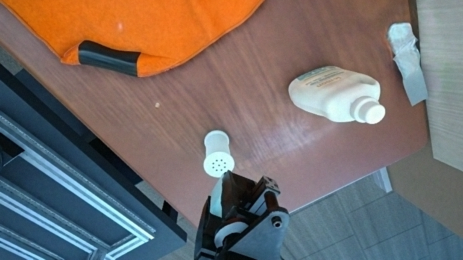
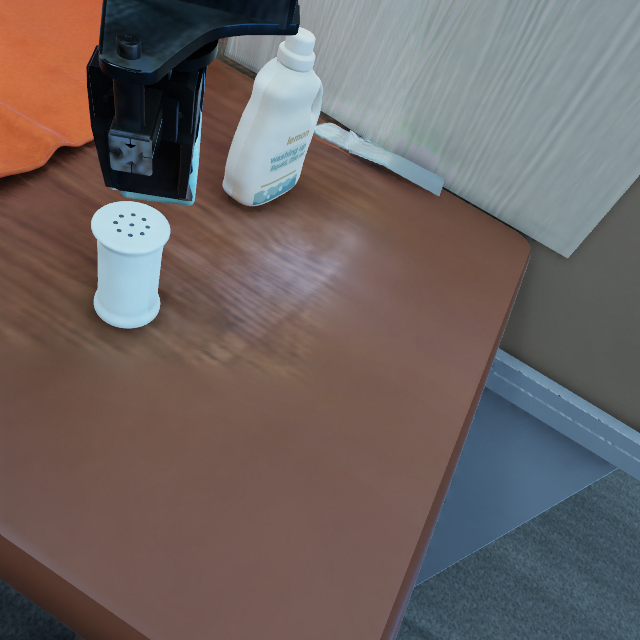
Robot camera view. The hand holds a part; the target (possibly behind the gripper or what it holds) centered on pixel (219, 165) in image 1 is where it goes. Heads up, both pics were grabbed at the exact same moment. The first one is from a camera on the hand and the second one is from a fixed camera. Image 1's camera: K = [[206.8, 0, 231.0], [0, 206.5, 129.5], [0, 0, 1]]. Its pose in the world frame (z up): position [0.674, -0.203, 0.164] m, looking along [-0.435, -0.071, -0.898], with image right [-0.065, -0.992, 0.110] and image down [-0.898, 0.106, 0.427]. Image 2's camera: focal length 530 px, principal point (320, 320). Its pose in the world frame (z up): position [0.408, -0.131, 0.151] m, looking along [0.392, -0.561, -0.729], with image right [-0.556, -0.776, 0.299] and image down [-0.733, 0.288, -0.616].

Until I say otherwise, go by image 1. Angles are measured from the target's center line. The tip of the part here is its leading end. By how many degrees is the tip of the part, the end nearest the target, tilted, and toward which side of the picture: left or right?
5° to the right

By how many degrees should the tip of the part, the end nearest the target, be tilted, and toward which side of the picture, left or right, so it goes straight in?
5° to the left

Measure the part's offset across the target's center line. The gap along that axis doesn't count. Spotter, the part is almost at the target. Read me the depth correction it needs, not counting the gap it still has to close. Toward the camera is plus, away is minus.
+6.5 mm

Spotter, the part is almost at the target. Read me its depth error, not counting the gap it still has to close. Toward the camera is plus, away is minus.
-6.5 mm

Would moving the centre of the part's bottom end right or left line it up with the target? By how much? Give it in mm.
7.1 mm left

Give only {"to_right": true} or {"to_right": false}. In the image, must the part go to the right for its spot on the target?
{"to_right": false}
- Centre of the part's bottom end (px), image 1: (229, 187)
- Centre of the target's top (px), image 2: (131, 224)
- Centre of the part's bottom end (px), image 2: (161, 181)
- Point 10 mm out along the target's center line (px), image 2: (132, 205)
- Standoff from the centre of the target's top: 24.9 mm
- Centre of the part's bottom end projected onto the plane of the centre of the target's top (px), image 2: (156, 232)
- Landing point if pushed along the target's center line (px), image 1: (227, 169)
